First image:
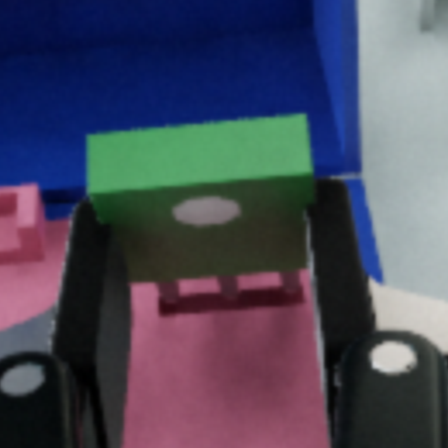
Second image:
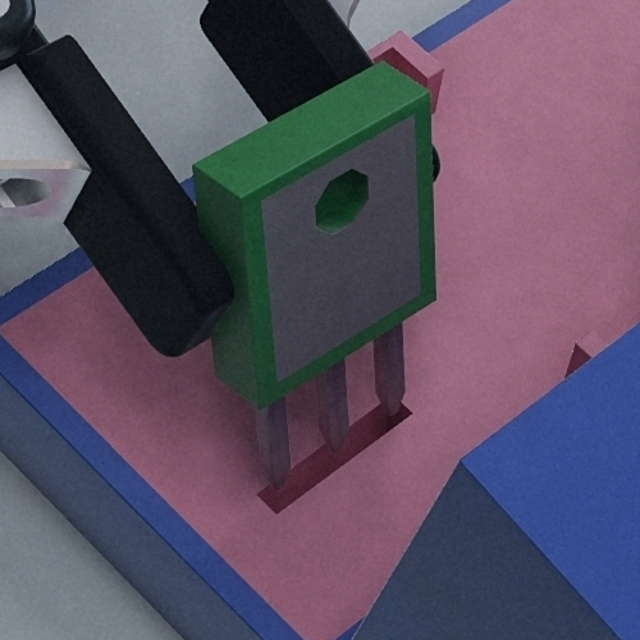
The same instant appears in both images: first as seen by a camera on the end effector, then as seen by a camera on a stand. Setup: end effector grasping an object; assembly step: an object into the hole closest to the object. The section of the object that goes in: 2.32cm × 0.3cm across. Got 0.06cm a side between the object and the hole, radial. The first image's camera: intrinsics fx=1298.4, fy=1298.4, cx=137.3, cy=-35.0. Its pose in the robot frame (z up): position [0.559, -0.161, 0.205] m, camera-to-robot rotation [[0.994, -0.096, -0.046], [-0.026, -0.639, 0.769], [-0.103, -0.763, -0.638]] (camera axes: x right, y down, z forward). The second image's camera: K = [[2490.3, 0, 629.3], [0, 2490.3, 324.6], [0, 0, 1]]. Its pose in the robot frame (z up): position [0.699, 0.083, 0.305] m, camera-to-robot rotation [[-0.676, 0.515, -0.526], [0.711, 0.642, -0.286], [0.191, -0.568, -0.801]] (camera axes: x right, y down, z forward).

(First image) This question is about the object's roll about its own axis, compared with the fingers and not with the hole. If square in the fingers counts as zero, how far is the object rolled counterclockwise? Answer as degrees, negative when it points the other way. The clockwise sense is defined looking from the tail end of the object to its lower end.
1
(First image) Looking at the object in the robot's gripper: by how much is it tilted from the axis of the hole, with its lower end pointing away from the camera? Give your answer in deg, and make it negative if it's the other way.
15
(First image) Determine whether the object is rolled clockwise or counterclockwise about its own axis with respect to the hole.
clockwise
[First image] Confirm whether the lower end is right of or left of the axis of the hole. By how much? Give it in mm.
0 mm
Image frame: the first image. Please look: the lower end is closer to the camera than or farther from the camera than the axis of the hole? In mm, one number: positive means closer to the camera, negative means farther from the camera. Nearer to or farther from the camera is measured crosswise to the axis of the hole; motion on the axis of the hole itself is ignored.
0
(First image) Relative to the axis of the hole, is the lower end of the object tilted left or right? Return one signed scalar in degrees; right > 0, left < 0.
3
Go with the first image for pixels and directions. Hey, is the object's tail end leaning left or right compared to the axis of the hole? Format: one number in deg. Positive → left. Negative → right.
3
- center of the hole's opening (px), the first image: (231, 300)
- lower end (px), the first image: (232, 295)
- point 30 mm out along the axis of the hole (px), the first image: (220, 183)
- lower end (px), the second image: (335, 449)
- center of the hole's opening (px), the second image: (335, 453)
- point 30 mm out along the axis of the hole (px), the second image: (359, 326)
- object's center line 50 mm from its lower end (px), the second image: (315, 152)
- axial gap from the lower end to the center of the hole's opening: 1 mm
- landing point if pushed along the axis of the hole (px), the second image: (334, 454)
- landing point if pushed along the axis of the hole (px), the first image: (232, 299)
